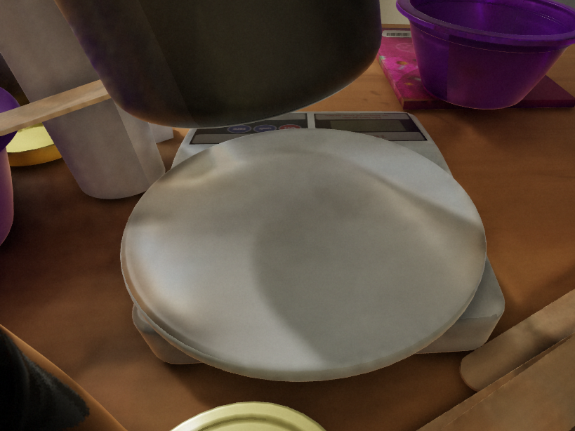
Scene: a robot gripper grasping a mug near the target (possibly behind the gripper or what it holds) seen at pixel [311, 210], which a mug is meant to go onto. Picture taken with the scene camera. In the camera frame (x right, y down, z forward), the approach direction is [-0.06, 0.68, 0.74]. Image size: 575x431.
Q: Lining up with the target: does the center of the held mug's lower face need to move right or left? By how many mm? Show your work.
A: Leading end at x=253, y=68, target at x=311, y=210
Gap along the axis ≈ 54.5 mm
Pushed straight on, it lands at x=271, y=194
Its miss has a component of 38.9 px left
Scale that way ≈ 2.22 px/mm
Offset = 38.9 / 2.22 = 17.5 mm
=> Right, 17.5 mm

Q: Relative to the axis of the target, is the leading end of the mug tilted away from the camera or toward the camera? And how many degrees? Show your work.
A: If it were straight, the mug would be seen about 71° from end-on
It's seen about 72° from end-on
Its top leans 72 - 71 = 1° away from the camera, so its leading end points toward the camera
=> Toward, 1°

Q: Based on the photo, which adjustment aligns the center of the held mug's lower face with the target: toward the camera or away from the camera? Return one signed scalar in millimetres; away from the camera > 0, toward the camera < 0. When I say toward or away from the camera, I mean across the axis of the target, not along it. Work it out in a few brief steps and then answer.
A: Leading end at x=253, y=68, target at x=311, y=210
Gap along the axis ≈ 54.5 mm
Pushed straight on, it lands at x=271, y=194
Its miss has a component of 18.4 px away from the camera
Scale that way ≈ 1.35 px/mm
Offset = 18.4 / 1.35 = 13.6 mm
=> -13.6

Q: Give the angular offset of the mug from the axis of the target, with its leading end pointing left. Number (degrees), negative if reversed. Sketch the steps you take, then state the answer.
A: Leading end at x=253, y=68
10 mm back along its center line: x=243, y=36
If it were straight, that would be at x=248, y=36
The difference has a component of 5.2 px left
At about 3.07 px/mm, that's 5.2 / 3.07 = 1.7 mm
Its top leans asin(1.7 / 10) = 10° that way, so its leading end points right
=> -10
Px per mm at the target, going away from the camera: 1.4
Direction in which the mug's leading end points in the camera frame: [0.11, 0.65, 0.75]
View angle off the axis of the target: 52°
